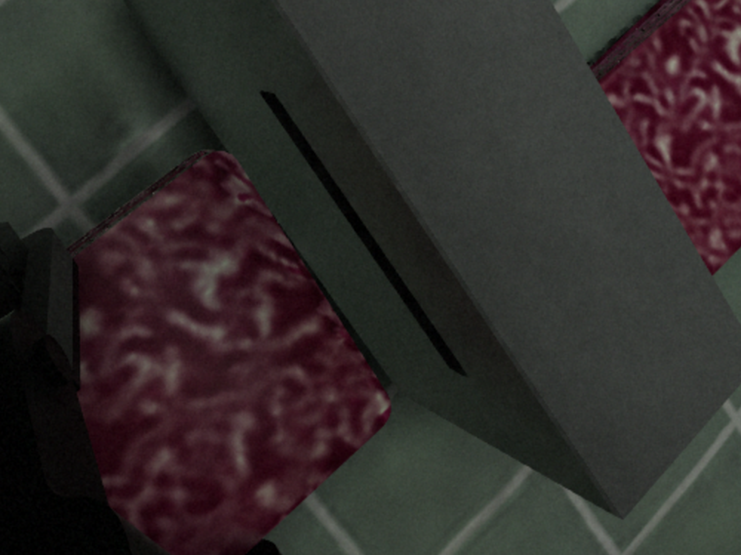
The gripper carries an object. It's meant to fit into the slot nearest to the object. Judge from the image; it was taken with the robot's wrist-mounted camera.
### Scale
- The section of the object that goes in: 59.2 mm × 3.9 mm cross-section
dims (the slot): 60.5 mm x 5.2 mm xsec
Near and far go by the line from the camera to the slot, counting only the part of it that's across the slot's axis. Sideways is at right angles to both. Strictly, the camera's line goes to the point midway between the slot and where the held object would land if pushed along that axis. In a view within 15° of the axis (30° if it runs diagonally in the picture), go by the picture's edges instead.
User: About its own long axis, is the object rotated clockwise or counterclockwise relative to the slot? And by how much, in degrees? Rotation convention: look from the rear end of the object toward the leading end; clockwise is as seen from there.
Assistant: 3 deg clockwise
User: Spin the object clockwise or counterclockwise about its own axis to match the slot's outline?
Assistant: Counterclockwise
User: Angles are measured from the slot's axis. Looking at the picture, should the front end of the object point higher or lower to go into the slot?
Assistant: higher
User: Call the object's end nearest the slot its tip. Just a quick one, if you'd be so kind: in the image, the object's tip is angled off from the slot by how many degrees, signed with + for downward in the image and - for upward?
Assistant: +3°
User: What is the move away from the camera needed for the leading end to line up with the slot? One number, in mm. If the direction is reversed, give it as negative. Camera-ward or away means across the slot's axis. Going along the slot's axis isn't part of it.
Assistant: -5.2
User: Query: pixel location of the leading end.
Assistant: (312, 280)
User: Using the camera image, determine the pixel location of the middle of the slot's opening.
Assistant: (367, 238)
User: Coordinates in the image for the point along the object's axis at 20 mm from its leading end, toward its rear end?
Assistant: (219, 357)
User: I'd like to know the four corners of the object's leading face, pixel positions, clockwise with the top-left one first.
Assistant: (223, 144), (233, 146), (394, 405), (381, 396)
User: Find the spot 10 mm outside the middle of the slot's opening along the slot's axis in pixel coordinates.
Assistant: (323, 279)
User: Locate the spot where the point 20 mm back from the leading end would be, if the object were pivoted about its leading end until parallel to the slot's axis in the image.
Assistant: (223, 362)
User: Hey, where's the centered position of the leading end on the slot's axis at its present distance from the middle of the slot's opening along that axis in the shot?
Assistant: (322, 279)
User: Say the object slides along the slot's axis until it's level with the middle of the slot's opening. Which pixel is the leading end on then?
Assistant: (355, 241)
